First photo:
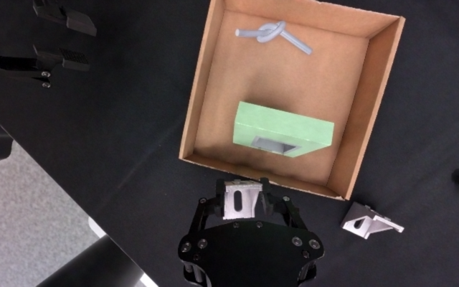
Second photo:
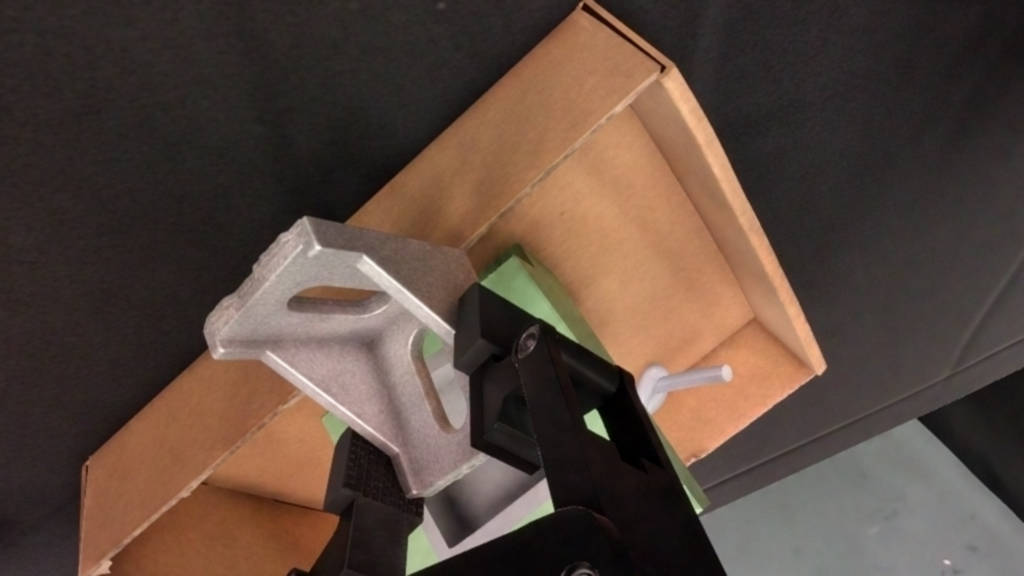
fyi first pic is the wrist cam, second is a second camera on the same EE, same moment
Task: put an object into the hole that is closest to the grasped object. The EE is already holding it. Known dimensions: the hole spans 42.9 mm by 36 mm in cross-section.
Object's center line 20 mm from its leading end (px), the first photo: [240, 200]
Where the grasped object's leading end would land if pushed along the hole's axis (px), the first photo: [249, 140]
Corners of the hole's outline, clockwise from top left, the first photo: [259, 137], [296, 146], [283, 153], [253, 145]
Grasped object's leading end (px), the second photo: [452, 366]
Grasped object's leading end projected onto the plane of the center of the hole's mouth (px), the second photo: [526, 382]
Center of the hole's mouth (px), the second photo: [459, 443]
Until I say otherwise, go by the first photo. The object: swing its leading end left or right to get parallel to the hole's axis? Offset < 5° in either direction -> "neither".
Right
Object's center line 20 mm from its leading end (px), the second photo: [379, 368]
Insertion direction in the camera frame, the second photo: [0.38, 0.21, 0.90]
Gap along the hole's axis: 43.3 mm
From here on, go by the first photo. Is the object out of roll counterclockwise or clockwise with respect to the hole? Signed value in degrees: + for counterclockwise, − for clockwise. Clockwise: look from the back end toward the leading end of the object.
-8.5
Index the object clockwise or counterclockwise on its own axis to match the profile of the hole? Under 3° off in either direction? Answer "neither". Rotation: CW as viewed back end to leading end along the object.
Counterclockwise
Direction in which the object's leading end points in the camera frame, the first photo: [-0.03, -0.99, 0.12]
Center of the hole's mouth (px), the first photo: [272, 146]
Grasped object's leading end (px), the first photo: [240, 180]
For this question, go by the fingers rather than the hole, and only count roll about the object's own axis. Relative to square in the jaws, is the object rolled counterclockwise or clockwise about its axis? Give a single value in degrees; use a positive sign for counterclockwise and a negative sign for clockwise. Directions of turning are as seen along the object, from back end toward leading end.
-8.6
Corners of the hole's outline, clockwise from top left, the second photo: [377, 418], [468, 342], [553, 472], [450, 551]
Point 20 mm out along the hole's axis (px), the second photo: [423, 444]
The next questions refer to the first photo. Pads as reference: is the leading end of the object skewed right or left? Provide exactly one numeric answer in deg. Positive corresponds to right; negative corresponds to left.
0.0
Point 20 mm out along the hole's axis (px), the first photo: [268, 164]
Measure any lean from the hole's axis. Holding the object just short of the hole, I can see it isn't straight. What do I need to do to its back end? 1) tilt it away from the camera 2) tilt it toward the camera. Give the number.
2
